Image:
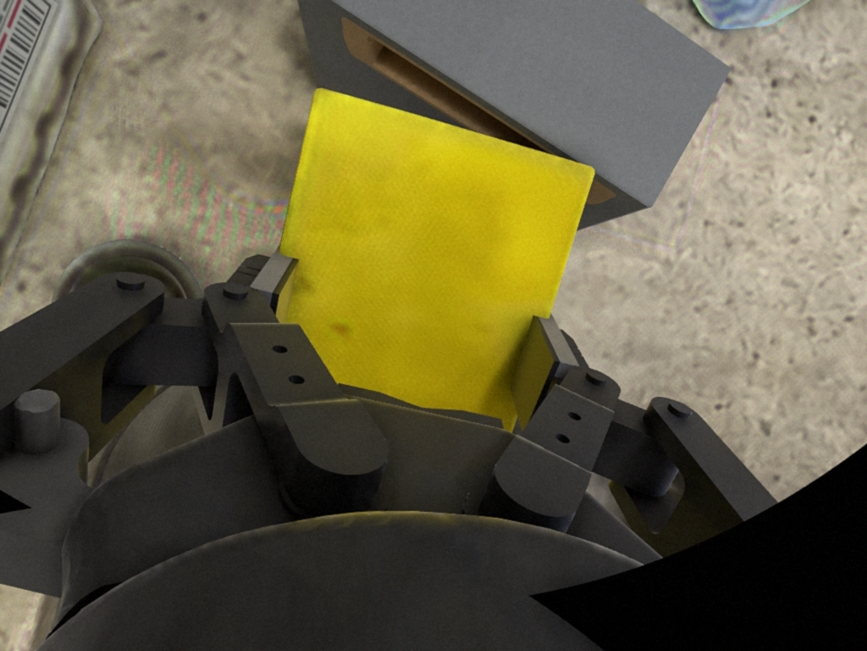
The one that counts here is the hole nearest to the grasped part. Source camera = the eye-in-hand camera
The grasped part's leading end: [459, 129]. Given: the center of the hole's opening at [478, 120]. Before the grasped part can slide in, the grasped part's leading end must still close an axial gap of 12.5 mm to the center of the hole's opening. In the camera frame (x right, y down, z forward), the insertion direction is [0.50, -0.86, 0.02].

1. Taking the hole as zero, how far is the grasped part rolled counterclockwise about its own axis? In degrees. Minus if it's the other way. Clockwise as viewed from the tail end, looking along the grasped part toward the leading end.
-4

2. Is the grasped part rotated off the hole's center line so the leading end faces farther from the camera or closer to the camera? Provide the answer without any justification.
closer

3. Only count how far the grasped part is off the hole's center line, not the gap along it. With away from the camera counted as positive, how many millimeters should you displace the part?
20.8 mm

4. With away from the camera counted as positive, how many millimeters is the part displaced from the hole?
-20.8 mm

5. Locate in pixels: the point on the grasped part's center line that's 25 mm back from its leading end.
[434, 222]

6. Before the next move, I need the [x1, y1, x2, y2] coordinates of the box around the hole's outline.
[367, 37, 590, 190]

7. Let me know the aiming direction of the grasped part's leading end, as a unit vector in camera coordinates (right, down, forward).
[0.26, -0.93, -0.24]
